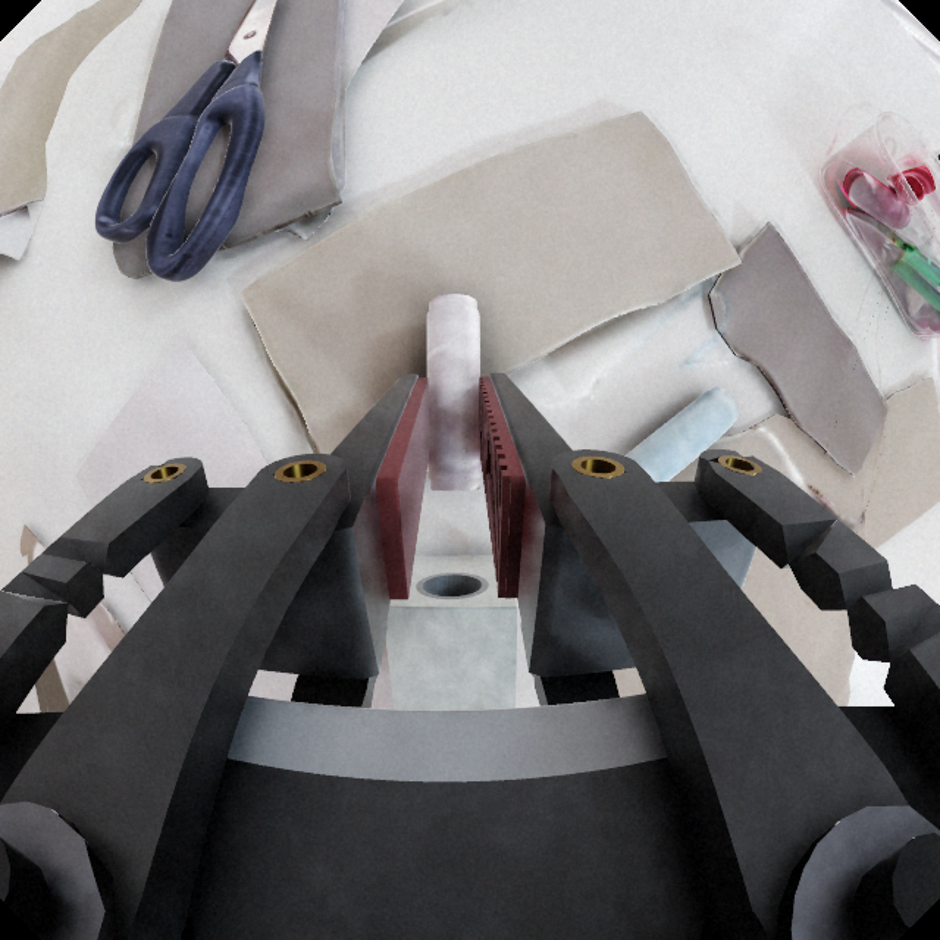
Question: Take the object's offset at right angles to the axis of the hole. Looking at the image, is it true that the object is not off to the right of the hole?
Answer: No
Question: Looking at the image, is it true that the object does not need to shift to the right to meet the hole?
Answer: Yes
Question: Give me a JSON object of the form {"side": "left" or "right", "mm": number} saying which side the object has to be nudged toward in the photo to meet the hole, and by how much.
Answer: {"side": "left", "mm": 1.7}
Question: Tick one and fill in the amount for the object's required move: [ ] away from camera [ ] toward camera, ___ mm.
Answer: Toward camera, 5.3 mm
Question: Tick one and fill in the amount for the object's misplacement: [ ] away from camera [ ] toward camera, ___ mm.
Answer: Away from camera, 5.3 mm
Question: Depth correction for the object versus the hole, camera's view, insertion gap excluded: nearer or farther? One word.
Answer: nearer
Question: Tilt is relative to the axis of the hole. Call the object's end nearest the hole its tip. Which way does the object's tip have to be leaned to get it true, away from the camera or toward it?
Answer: Away
